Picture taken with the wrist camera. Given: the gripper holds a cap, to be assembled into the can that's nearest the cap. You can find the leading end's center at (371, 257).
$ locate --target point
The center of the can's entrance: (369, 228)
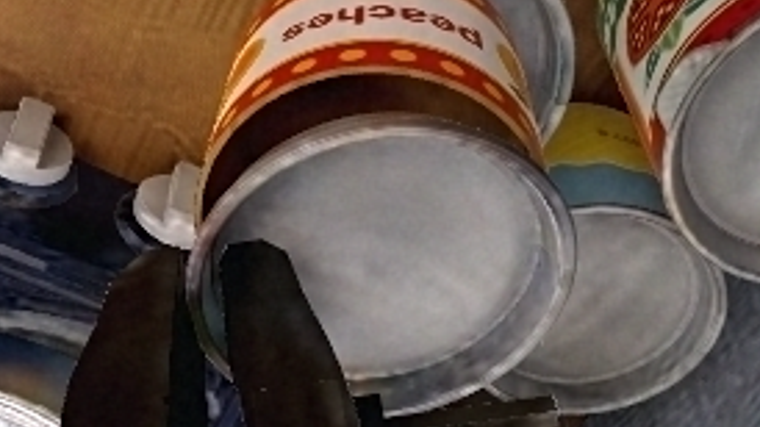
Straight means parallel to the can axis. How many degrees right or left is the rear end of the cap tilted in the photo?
9° right.
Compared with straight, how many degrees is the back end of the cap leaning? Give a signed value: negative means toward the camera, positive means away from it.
+5°
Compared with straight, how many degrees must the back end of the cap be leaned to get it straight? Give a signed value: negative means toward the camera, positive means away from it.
-5°
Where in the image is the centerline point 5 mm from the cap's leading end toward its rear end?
(376, 275)
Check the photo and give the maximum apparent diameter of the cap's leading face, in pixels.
344
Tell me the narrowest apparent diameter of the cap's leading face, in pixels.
259
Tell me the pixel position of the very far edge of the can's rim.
(366, 358)
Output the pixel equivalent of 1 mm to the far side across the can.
4.5
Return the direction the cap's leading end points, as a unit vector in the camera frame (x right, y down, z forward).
[-0.04, -0.66, 0.75]
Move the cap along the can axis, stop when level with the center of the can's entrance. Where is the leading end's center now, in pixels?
(372, 229)
